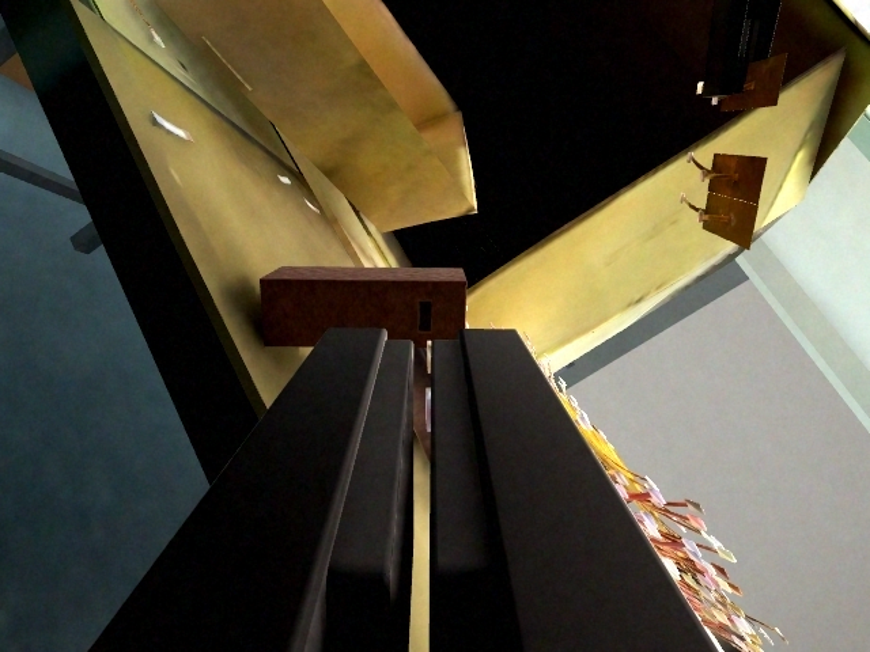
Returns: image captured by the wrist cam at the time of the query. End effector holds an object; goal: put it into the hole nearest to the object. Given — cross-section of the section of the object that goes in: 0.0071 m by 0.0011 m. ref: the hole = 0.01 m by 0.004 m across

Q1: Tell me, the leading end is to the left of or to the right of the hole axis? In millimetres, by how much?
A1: Right, 1.7 mm
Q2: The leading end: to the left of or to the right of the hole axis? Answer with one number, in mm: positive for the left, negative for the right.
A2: -1.7
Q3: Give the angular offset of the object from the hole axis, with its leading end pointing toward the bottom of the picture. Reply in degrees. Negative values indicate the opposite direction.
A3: 0
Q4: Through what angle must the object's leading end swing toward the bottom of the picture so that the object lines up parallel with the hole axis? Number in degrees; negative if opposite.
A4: 0
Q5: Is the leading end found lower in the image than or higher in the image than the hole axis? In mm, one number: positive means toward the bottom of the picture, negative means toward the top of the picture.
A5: 1.6
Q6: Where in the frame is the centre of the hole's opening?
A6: [424, 316]
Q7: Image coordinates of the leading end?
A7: [429, 352]
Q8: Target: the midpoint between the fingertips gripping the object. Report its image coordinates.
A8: [421, 445]
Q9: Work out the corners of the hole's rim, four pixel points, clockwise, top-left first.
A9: [418, 301], [430, 301], [430, 330], [418, 330]
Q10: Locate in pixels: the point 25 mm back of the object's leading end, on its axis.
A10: [430, 386]
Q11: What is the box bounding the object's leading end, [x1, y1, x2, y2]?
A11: [427, 340, 431, 365]
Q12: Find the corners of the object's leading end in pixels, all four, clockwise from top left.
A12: [427, 340], [431, 340], [431, 365], [427, 365]
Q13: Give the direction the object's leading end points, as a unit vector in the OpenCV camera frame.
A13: [-0.02, -0.25, 0.97]
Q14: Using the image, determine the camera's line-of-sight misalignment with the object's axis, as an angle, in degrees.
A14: 17°
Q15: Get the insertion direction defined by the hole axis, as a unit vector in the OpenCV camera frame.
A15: [0.00, -0.26, 0.97]
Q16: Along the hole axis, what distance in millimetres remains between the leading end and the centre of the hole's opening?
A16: Unclear when looking along the axis: probably 31 to 49 mm. A side view would settle it.
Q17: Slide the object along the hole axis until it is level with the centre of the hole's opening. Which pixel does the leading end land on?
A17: [430, 321]
